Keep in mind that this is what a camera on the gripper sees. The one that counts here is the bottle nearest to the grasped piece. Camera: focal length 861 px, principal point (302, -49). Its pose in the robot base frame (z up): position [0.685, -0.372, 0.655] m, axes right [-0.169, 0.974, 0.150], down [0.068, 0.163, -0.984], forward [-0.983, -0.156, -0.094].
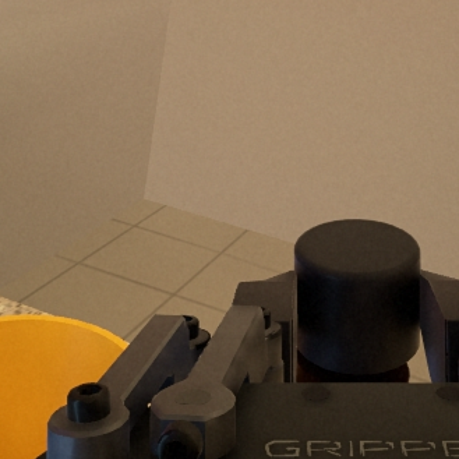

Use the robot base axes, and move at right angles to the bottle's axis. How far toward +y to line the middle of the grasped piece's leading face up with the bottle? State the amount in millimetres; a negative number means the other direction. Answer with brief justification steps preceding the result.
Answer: Move to the right ≈ 0.0 mm, along [-0.02, 1.00, 0.00]
Move further from the camera ≈ -4.7 mm, along [-1.00, -0.02, 0.00]
y: 0.0 × 1.0 + -4.7 × -0.02 = 0.1 mm
Answer: 0.1
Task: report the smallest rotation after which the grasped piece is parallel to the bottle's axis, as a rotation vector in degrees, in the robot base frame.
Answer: [-9, -3, 0]
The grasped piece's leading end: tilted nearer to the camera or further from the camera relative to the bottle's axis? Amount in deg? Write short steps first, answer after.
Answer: Leading end at (357, 336)
20 mm back along its center line: (356, 259)
If it were straight, that would be at (369, 259)
The difference has a component of 1.9 px nearer to the camera
At about 1.77 px/mm, that's 1.9 / 1.77 = 1.1 mm
Its upper end leans asin(1.1 / 20) = 3° that way, so its leading end points further from the camera
Answer: Further, 3 degrees
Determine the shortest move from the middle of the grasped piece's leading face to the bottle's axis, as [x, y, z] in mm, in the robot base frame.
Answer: [4.7, 0.1, 0.0]
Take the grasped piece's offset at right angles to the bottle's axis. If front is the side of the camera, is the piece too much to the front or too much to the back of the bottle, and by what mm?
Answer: Too much to the back, 4.7 mm.
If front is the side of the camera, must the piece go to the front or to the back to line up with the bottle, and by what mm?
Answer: To the front, 4.7 mm.
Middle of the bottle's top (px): (353, 358)
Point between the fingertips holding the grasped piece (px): (355, 276)
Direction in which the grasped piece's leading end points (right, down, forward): [0.01, 0.99, 0.13]
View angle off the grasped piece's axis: 59 degrees
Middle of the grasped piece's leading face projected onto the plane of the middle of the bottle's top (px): (355, 348)
